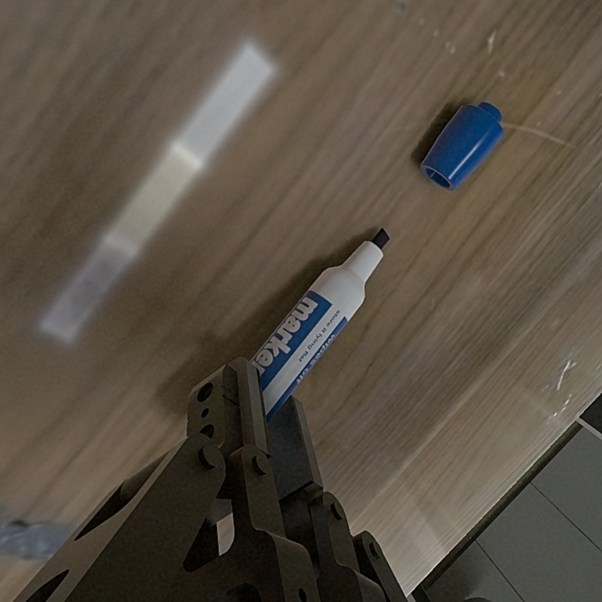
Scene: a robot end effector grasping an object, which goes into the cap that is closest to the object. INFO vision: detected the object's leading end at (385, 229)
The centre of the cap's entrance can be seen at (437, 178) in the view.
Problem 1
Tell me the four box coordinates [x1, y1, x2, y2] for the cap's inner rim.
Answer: [425, 168, 449, 187]

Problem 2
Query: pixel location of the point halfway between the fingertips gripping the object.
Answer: (252, 408)

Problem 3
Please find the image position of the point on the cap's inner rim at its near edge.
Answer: (440, 174)

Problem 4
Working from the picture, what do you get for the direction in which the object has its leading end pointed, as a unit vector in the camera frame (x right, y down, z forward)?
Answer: [0.62, -0.77, 0.15]

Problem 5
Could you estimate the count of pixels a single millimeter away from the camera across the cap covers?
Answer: 0.8

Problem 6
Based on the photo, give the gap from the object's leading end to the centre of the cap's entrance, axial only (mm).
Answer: 24.6

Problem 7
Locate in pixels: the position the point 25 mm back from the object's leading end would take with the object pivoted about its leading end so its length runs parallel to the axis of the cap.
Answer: (343, 282)

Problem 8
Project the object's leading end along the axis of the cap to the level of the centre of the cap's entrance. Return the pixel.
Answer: (429, 174)

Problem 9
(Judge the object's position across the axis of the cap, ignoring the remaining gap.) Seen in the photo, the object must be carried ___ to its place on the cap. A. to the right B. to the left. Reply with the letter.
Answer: A

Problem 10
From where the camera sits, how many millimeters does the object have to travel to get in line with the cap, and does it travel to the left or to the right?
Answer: 3.0 mm, to the right

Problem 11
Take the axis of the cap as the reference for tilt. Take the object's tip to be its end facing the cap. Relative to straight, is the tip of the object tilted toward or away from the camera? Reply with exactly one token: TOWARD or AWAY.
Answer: AWAY

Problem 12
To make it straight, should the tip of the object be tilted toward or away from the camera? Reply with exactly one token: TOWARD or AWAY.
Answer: TOWARD
